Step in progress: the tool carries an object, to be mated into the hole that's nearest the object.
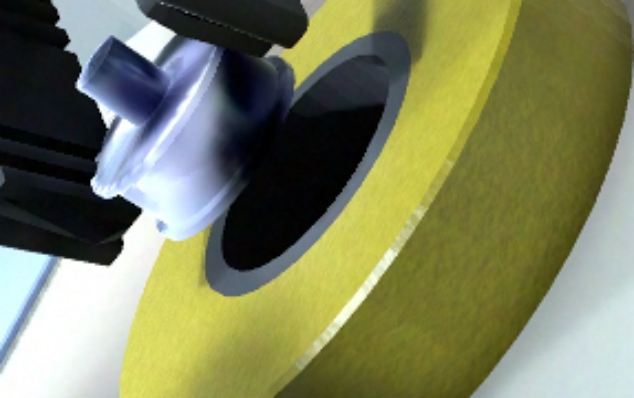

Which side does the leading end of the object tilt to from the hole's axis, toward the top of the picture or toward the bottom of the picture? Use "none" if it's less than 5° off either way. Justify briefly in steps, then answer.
Leading end at [226, 149]
10 mm back along its center line: [143, 95]
If it were straight, that would be at [143, 94]
The difference has a component of 1.0 px toward the bottom of the picture
At about 10.34 px/mm, that's 1.0 / 10.34 = 0.1 mm
Its back end leans asin(0.1 / 10) = 1° that way, so its leading end points toward the top of the picture
Answer: none
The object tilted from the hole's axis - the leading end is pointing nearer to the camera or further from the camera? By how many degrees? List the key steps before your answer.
If it were straight, the object would be seen about 75° from end-on
It's seen about 74° from end-on
Its back end leans 75 - 74 = 1° nearer to the camera, so its leading end points further from the camera
Answer: Further, 1°
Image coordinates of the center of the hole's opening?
[301, 160]
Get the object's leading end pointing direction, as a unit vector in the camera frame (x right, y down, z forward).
[0.78, 0.52, 0.34]
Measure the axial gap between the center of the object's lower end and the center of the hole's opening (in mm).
7.1 mm
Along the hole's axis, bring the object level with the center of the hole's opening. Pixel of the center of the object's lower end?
[283, 187]
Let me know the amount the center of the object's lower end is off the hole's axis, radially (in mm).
3.2 mm
